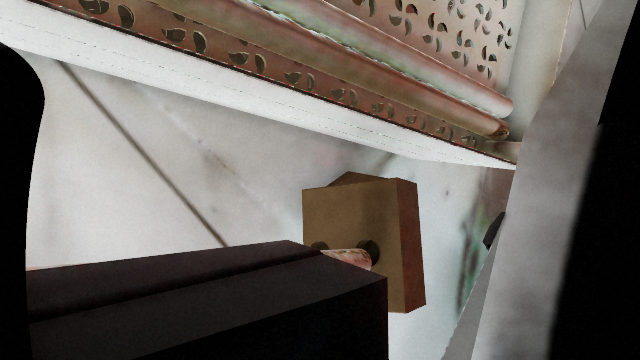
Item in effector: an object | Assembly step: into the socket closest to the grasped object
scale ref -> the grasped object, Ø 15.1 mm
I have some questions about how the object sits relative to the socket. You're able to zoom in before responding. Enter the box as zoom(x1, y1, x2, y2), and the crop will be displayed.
zoom(310, 230, 410, 330)
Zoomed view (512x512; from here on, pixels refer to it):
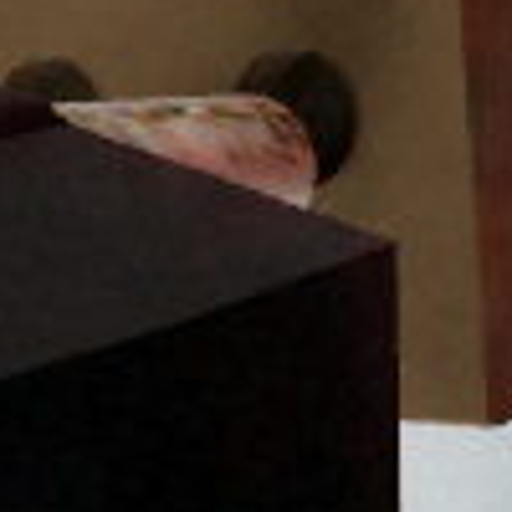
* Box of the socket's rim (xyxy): [229, 46, 356, 190]
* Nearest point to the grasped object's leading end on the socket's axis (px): [234, 122]
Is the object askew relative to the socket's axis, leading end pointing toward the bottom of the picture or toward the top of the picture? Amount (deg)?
0°
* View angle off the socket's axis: 27°
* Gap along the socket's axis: 13.9 mm
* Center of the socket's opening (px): [291, 117]
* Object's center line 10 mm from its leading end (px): [209, 171]
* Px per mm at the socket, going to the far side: 7.8
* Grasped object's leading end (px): [253, 165]
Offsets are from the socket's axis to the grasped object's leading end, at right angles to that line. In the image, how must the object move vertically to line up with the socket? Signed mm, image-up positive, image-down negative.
+4.8 mm
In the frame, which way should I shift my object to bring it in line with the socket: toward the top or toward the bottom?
top
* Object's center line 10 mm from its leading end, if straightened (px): [207, 171]
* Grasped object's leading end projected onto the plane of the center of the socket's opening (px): [310, 158]
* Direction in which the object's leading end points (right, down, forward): [0.54, 0.12, 0.83]
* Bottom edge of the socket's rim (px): [301, 190]
